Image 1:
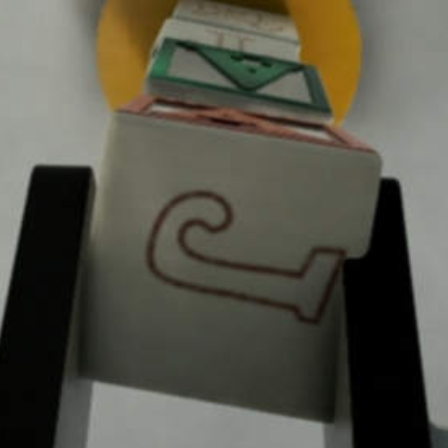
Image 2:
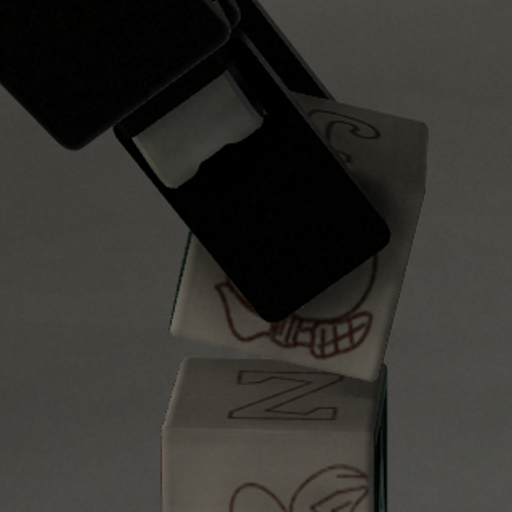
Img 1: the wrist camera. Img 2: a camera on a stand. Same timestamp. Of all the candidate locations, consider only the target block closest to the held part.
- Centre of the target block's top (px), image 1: [220, 185]
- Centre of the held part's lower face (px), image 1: [222, 212]
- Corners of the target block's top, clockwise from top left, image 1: [142, 75], [337, 113], [294, 289], [112, 251]
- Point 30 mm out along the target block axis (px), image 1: [214, 281]
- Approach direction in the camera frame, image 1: [0.09, -0.26, 0.96]
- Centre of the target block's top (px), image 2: [275, 392]
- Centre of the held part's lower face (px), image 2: [277, 325]
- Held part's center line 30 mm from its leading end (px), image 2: [323, 130]
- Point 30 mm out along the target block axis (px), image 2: [274, 194]
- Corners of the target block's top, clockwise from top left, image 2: [180, 353], [388, 358], [375, 433], [158, 428]
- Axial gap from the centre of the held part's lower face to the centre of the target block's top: 10.5 mm
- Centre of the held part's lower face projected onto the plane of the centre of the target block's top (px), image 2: [277, 393]
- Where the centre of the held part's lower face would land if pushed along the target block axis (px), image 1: [223, 184]
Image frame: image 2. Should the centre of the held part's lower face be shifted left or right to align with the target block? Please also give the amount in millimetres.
Left, 0.3 mm
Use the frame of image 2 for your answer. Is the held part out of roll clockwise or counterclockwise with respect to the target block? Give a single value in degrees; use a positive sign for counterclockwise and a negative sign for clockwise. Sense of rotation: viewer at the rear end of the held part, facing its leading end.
2
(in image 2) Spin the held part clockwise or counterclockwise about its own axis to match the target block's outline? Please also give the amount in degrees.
Clockwise, 2°
